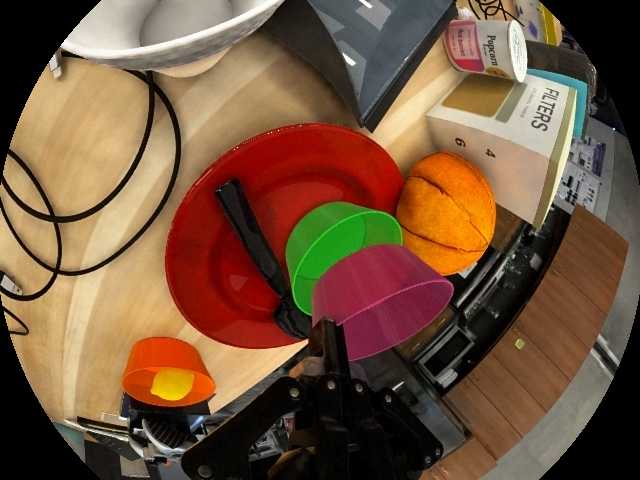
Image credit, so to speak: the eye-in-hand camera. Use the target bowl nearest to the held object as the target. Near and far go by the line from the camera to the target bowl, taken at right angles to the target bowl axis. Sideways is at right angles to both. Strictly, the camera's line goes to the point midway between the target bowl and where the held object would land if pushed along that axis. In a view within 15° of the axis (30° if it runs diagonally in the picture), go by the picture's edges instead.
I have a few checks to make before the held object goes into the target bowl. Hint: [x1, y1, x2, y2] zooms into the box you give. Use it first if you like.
[260, 170, 440, 350]
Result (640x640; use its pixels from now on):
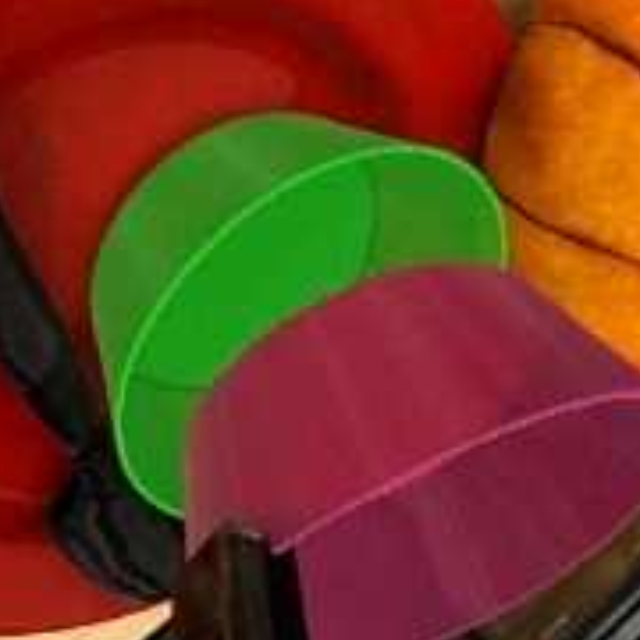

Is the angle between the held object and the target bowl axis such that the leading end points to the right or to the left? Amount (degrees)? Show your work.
Leading end at [371, 401]
30 mm back along its center line: [421, 502]
If it were straight, that would be at [447, 483]
The difference has a component of 31.8 px to the left
At about 4.44 px/mm, that's 31.8 / 4.44 = 7.2 mm
Its back end leans asin(7.2 / 30) = 14° that way, so its leading end points to the right
Answer: Right, 14 deg

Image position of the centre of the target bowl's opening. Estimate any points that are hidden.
[333, 359]

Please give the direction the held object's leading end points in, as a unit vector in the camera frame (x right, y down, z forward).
[-0.27, -0.65, 0.71]

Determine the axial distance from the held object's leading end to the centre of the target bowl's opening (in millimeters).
15.8 mm

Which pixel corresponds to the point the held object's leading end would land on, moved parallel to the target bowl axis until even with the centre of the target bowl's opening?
[335, 363]

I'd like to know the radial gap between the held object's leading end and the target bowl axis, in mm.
1.9 mm
